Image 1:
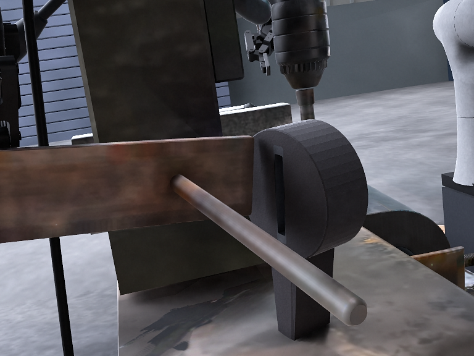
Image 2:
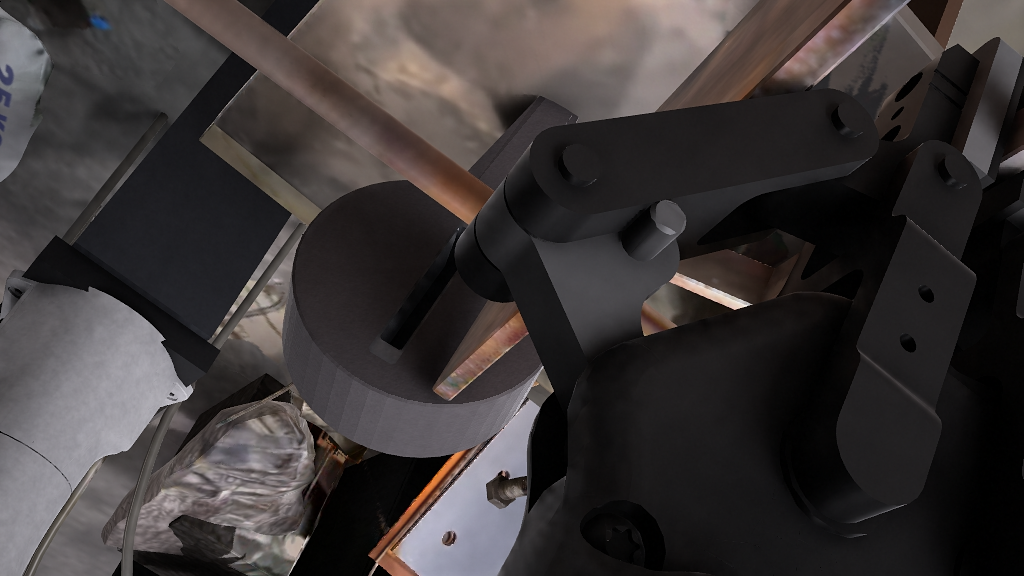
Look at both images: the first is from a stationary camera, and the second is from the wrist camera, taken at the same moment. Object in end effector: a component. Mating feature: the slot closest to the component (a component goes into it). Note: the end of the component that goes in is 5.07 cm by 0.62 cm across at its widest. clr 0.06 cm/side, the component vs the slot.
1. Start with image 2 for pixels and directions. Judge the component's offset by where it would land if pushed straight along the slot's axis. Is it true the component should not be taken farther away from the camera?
No
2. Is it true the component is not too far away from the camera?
Yes
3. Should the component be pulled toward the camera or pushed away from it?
pushed
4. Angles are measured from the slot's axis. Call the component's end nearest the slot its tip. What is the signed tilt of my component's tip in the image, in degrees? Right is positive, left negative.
-9°
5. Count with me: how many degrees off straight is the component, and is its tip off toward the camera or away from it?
8 degrees, away from the camera.
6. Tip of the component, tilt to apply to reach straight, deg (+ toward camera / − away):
8°
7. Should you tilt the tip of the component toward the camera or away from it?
toward
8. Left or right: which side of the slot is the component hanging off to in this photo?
right
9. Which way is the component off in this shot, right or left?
It's off to the right.
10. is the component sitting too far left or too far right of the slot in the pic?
too far right
